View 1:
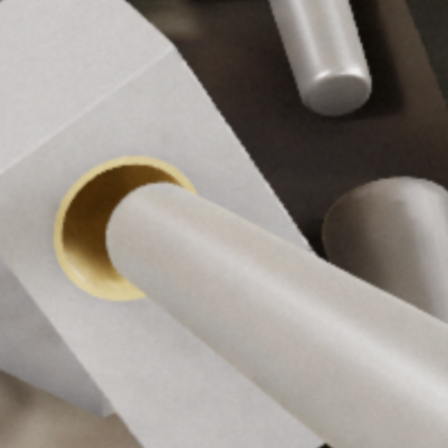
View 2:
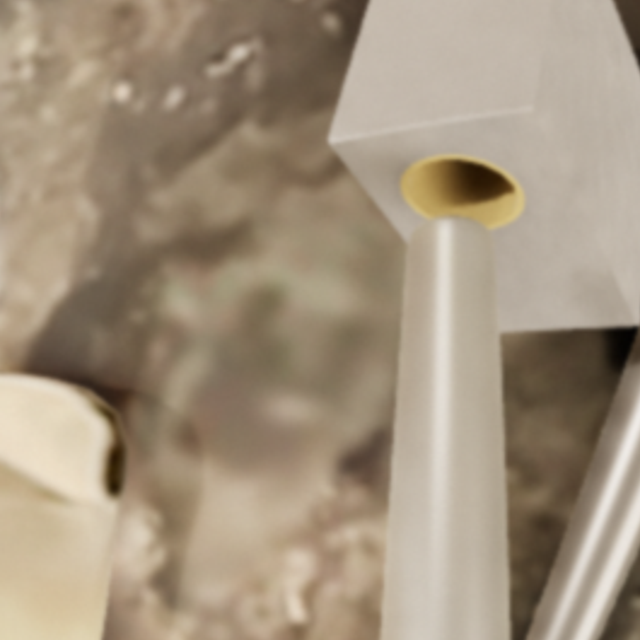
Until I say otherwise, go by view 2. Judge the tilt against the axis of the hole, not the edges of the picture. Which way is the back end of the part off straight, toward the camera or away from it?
Toward the camera, by 4°.
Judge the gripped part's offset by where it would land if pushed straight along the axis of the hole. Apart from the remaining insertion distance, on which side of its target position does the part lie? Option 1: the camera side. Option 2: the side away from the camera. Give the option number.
1
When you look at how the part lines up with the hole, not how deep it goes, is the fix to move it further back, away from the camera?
Yes
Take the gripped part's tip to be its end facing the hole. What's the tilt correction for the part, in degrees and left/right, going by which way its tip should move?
8° right
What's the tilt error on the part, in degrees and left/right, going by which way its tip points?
8° left
